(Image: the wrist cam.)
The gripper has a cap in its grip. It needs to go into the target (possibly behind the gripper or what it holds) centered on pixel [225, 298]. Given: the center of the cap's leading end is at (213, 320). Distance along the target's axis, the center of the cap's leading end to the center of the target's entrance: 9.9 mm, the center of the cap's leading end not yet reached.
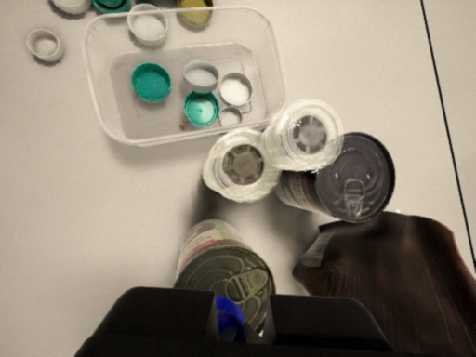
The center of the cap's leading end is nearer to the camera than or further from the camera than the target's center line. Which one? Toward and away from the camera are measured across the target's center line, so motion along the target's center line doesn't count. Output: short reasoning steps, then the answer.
Leading end at (213, 320), target at (225, 298)
Gap along the axis ≈ 9.9 mm
Pushed straight in, it lands at (212, 311)
Its miss has a component of 7.4 px further from the camera
Scale that way ≈ 1.4 px/mm
Offset = 7.4 / 1.4 = 5.3 mm
So: further
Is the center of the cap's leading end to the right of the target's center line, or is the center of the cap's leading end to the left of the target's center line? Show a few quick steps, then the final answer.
Leading end at (213, 320), target at (225, 298)
Gap along the axis ≈ 9.9 mm
Pushed straight in, it lands at (212, 311)
Its miss has a component of 15.9 px to the left
Scale that way ≈ 1.47 px/mm
Offset = 15.9 / 1.47 = 10.8 mm
So: left
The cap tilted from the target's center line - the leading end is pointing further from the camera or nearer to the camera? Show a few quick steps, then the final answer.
Leading end at (213, 320)
10 mm back along its center line: (211, 333)
If it were straight, that would be at (215, 330)
The difference has a component of 2.4 px further from the camera
At about 1.62 px/mm, that's 2.4 / 1.62 = 1.5 mm
Its rear end leans asin(1.5 / 10) = 9° that way, so its leading end points nearer to the camera
So: nearer
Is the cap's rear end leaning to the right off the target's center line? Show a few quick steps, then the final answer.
Leading end at (213, 320)
10 mm back along its center line: (211, 333)
If it were straight, that would be at (215, 330)
The difference has a component of 4.5 px to the left
At about 1.72 px/mm, that's 4.5 / 1.72 = 2.6 mm
Its rear end leans asin(2.6 / 10) = 15° that way, so its leading end points to the right
So: no
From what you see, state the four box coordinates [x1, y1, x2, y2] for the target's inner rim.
[172, 246, 274, 351]
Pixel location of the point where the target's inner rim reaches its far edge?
(236, 348)
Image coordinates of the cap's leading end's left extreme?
(183, 323)
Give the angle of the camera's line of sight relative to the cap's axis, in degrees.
45°
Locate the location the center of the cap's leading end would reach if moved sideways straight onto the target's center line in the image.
(228, 307)
